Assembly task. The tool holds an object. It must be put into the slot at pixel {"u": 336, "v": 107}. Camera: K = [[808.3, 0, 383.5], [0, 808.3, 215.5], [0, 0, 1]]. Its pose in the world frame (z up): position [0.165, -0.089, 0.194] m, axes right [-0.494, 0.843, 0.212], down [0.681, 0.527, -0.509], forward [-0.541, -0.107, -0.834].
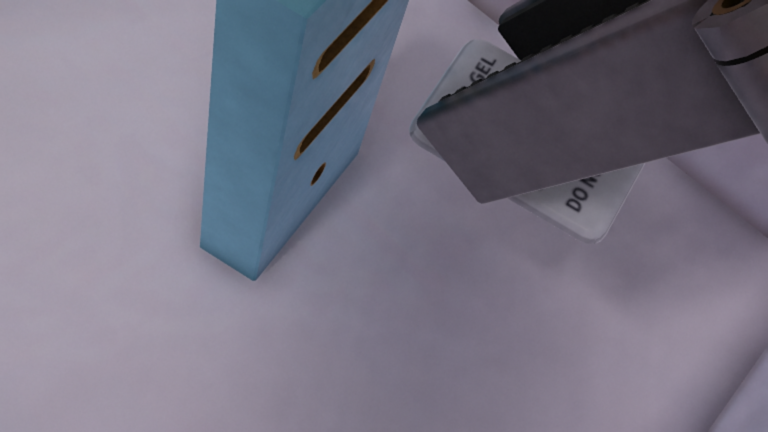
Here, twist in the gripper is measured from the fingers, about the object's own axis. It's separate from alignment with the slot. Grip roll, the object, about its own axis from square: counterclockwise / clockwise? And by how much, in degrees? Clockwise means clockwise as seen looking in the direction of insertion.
counterclockwise, 17 degrees
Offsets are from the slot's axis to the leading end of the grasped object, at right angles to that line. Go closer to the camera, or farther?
Farther.
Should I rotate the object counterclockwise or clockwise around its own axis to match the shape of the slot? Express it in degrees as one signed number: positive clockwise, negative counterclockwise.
+16
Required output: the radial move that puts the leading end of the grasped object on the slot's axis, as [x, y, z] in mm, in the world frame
[7.0, 0.0, -16.0]
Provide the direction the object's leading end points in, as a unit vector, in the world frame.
[0.00, -1.00, -0.01]
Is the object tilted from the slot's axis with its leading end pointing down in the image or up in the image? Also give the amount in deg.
down, 1 degree
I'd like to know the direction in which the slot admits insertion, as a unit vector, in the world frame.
[0.00, -1.00, 0.00]
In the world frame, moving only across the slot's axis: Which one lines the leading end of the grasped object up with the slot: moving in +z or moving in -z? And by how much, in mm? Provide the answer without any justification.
-z, 16.0 mm
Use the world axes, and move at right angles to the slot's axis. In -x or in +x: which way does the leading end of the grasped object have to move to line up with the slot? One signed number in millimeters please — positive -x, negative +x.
-7.0
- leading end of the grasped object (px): (437, 83)
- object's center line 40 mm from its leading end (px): (605, 181)
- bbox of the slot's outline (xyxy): [299, 64, 369, 153]
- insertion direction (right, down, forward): [-0.84, -0.53, 0.11]
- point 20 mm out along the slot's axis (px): (412, 154)
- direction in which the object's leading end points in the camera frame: [-0.85, -0.52, 0.11]
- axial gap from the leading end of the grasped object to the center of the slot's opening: 17.7 mm
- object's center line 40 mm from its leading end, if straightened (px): (604, 183)
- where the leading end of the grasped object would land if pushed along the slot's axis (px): (366, 40)
